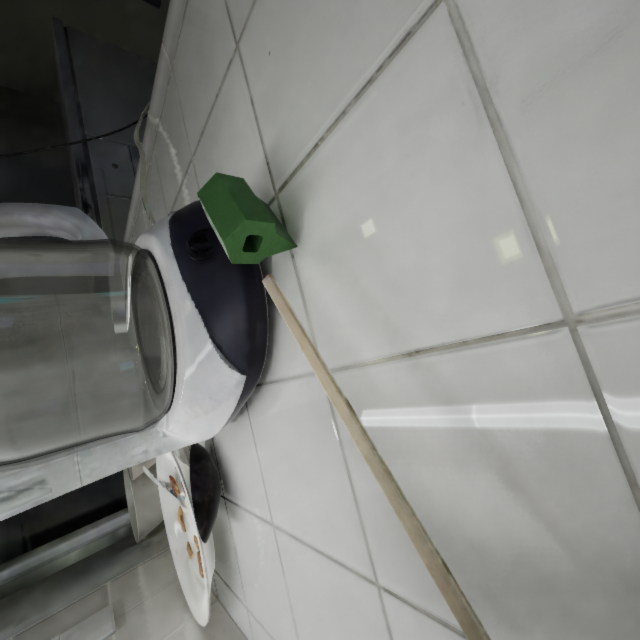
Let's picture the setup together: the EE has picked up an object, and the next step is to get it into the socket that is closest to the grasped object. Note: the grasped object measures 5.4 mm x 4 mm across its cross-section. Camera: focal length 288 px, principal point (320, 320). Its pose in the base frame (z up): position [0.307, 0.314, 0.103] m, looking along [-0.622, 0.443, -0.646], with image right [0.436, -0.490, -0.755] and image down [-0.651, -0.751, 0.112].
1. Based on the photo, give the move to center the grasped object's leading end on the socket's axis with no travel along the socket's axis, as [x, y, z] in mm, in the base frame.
[0.5, 0.0, -2.9]

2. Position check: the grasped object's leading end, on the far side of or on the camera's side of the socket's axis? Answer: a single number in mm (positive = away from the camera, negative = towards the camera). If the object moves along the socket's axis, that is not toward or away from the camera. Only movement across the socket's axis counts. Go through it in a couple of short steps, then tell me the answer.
Leading end at (267, 278), socket at (252, 244)
Gap along the axis ≈ 25.5 mm
Pushed straight in, it lands at (247, 244)
Its miss has a component of 2.2 px towards the camera
Scale that way ≈ 1.48 px/mm
Offset = 2.2 / 1.48 = 1.5 mm
So: -1.5

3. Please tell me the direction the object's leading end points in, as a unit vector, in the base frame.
[-0.01, 1.00, -0.01]

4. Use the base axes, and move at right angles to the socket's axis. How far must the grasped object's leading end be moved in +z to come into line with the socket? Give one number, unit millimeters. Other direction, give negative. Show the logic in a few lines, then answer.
Move right ≈ 2.5 mm, along [0.66, 0.00, -0.75]
Move away from the camera ≈ 1.5 mm, along [-0.75, 0.00, -0.66]
z: 2.5 × -0.75 + 1.5 × -0.66 = -2.9 mm
So: -2.9

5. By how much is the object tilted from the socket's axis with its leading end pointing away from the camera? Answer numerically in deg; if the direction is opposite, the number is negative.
1

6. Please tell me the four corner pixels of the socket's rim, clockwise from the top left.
(247, 234), (264, 235), (257, 252), (241, 252)

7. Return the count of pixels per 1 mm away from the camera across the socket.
1.5

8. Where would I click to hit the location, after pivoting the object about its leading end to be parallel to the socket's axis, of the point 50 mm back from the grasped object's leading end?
(319, 366)

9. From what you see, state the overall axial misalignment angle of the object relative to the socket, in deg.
1°

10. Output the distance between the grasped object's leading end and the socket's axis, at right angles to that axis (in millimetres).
2.9 mm
